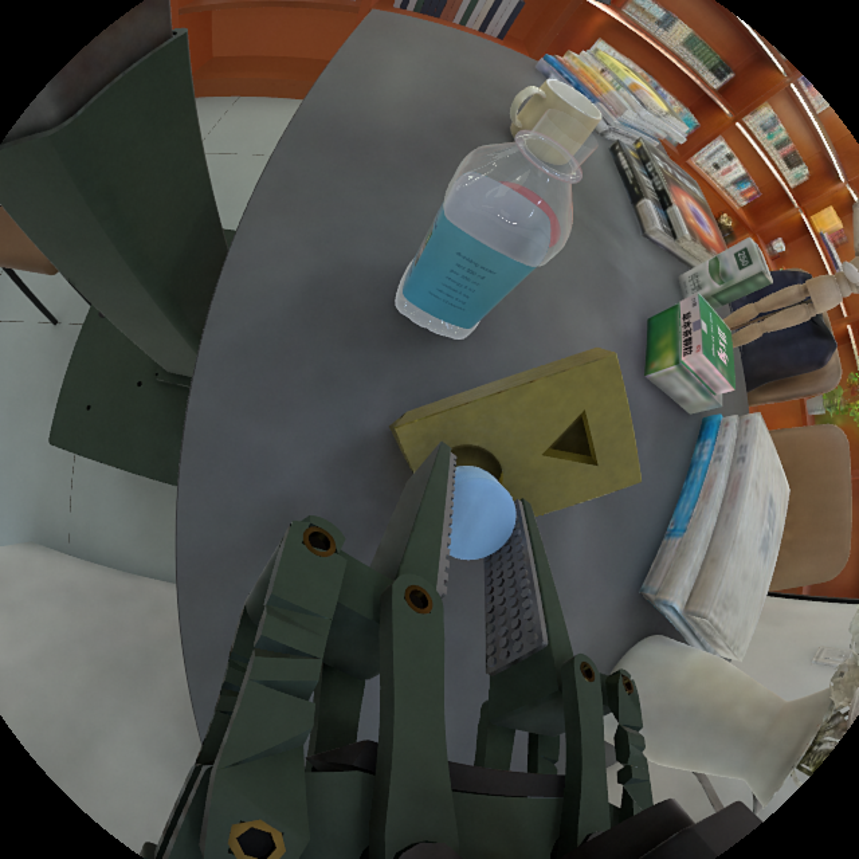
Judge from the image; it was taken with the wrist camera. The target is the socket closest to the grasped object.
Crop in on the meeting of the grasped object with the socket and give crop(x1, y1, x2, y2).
crop(410, 420, 550, 560)
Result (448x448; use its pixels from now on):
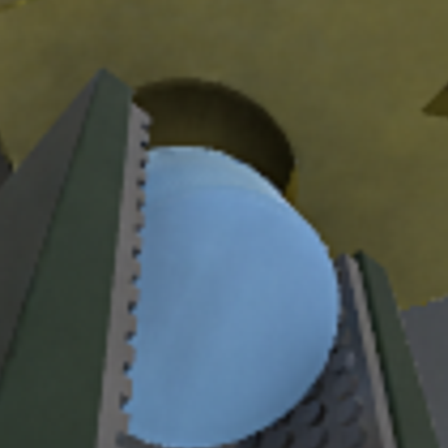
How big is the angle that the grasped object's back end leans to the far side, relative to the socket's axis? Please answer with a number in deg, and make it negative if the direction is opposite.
-13
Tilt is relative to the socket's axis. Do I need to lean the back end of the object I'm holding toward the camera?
No.
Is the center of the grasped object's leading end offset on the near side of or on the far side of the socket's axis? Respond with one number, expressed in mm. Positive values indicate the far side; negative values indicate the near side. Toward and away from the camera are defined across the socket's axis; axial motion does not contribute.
0.0
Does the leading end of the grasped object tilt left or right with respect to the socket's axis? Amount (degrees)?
left, 14°
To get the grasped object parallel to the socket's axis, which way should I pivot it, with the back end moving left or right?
left
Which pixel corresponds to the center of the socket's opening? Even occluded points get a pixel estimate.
[185, 185]
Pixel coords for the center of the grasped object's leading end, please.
[173, 270]
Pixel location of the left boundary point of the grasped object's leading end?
[47, 262]
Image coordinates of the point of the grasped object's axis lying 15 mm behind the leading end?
[200, 313]
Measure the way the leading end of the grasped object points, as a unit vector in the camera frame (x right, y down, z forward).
[-0.11, -0.12, 0.99]
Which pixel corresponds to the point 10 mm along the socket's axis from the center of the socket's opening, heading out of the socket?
[181, 217]
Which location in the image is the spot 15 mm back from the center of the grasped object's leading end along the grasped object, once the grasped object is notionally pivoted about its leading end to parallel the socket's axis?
[164, 337]
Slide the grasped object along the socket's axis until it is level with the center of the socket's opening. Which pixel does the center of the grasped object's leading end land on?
[185, 185]
